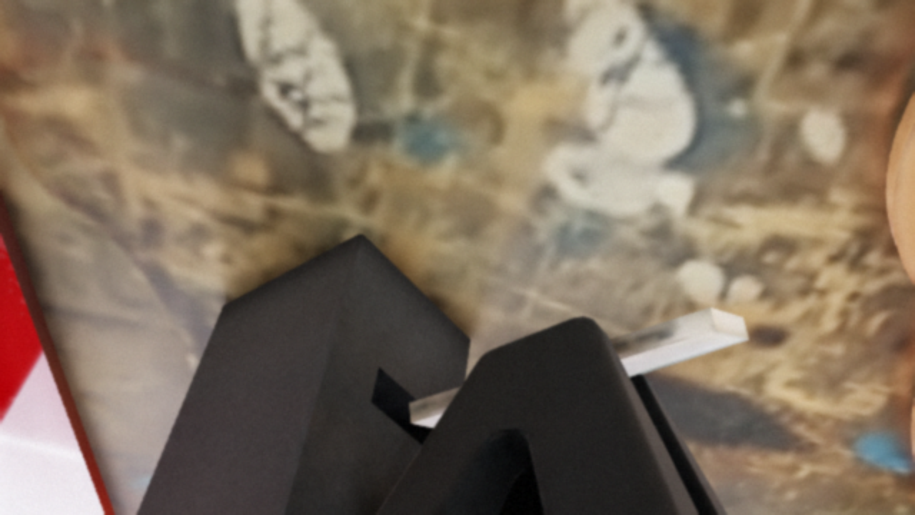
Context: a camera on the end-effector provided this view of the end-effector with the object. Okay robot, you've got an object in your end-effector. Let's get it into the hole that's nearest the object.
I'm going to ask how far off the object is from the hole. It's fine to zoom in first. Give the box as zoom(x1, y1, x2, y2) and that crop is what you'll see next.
zoom(190, 75, 630, 515)
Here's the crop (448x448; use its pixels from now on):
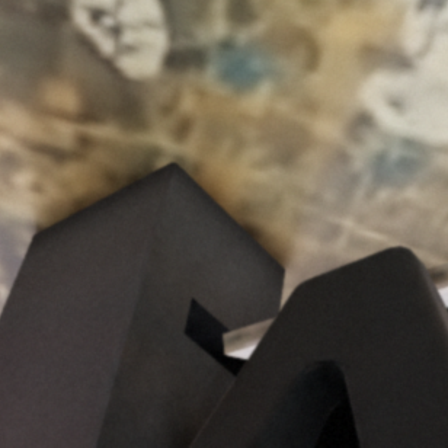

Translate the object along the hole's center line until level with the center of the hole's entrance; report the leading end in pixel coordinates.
(220, 361)

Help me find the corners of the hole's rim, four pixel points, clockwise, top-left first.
(192, 297), (254, 352), (249, 388), (183, 333)

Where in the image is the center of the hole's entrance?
(220, 343)

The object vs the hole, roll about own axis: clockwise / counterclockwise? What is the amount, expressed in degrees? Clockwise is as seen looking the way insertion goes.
24.6° counterclockwise

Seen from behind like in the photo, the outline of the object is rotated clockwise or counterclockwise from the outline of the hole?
counterclockwise

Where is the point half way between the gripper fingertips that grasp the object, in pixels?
(380, 295)

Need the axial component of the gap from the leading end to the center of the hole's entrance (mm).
4

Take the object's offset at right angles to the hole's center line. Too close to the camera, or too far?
Too close.

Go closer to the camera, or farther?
Farther.

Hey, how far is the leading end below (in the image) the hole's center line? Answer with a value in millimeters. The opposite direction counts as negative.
2

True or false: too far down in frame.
True

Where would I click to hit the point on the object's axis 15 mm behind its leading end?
(356, 315)

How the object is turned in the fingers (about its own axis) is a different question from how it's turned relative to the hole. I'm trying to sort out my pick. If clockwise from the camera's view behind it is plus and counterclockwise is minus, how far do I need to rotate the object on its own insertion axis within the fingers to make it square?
24.0°

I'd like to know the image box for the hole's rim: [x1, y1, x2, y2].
[183, 297, 254, 388]

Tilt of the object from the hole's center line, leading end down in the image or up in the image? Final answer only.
up

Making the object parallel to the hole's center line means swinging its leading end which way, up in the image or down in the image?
down

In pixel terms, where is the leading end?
(248, 350)

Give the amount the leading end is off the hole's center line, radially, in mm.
2
